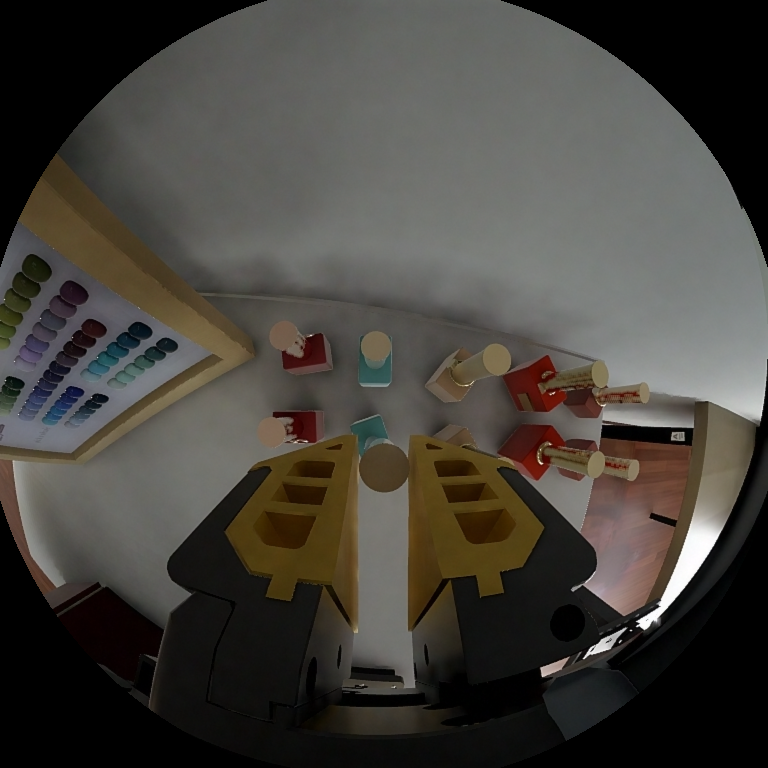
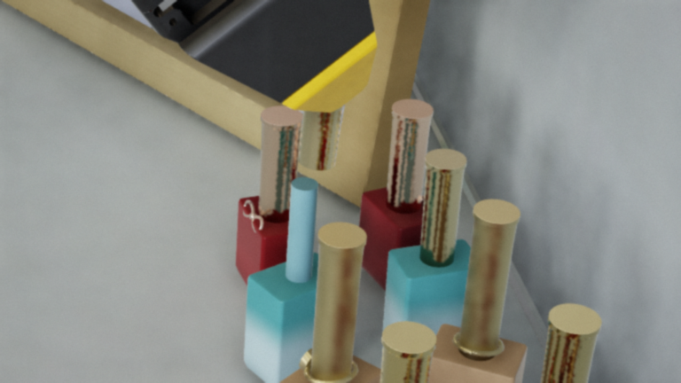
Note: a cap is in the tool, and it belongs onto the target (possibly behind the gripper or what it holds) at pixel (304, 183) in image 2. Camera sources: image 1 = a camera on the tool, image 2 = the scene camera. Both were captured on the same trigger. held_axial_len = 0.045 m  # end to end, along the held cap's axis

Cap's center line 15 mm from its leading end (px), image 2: [321, 122]
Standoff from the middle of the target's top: 10.5 mm
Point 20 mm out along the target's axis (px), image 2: [308, 132]
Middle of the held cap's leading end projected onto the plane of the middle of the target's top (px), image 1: [381, 448]
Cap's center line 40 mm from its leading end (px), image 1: [384, 465]
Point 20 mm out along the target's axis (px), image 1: [373, 460]
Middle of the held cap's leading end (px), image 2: [316, 161]
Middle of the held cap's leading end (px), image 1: [381, 451]

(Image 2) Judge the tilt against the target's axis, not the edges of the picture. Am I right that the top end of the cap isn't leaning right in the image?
No

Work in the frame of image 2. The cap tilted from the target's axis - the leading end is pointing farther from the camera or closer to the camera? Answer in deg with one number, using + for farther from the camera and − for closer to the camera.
-2

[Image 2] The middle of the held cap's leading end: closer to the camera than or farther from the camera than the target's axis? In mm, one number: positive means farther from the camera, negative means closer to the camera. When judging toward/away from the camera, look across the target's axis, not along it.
-2.8

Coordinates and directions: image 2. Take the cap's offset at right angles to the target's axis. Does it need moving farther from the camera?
Yes.
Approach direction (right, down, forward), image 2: [-0.07, 0.86, 0.50]
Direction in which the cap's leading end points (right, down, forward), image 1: [-0.02, 0.14, 0.99]
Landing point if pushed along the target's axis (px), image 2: [314, 188]
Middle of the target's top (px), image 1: [373, 453]
